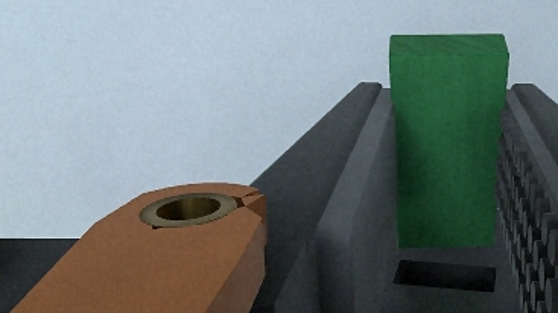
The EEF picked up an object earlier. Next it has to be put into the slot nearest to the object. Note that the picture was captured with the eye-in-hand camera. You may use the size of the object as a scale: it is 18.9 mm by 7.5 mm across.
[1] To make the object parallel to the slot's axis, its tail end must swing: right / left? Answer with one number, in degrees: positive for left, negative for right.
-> 0.2
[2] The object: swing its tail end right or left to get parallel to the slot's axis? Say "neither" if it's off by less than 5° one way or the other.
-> neither
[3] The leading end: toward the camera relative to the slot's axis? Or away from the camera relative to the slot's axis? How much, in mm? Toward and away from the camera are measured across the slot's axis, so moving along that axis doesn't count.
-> away, 5.9 mm
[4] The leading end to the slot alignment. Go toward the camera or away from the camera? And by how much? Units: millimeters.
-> toward, 5.9 mm
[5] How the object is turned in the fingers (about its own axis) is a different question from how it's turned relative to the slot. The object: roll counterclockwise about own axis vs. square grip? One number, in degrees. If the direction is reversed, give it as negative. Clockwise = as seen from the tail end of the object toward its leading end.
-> 2.3
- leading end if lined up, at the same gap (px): (445, 251)
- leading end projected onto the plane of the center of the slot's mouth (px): (444, 258)
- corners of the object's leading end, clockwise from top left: (398, 223), (490, 221), (494, 247), (397, 249)
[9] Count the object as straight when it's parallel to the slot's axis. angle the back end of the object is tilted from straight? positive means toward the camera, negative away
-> +12.0°
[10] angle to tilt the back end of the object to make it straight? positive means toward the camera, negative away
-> -12.0°
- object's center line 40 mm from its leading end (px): (448, 56)
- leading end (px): (445, 235)
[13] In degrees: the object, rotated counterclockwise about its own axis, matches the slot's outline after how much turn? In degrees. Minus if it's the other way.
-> -10.3
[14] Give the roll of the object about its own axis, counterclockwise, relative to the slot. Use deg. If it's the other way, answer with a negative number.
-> 10.3
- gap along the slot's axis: 5.5 mm
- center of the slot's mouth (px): (445, 275)
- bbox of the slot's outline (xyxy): [391, 259, 496, 292]
